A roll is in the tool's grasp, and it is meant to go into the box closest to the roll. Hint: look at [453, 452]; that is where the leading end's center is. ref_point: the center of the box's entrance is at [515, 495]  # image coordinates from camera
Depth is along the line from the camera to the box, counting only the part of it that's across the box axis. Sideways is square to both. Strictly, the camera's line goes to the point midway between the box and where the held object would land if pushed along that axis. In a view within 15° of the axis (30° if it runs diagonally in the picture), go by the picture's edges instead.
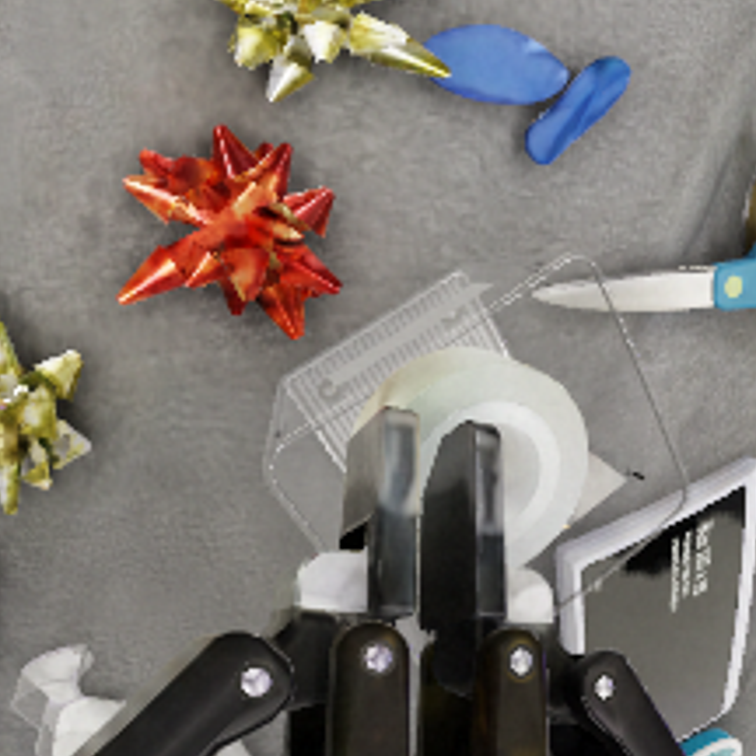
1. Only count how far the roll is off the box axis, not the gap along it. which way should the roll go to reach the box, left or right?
right
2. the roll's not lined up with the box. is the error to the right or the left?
to the left
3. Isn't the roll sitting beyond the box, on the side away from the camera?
No
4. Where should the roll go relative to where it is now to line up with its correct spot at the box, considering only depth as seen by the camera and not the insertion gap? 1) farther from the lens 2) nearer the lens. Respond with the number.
1
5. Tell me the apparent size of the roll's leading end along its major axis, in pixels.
214 px
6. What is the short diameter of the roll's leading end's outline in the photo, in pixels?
185 px
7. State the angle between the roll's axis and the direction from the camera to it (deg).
29.5 degrees
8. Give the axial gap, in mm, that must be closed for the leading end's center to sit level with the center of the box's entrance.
3 mm
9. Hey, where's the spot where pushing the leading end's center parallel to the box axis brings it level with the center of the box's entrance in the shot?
[450, 448]
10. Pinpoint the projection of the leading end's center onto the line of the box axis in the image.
[520, 499]
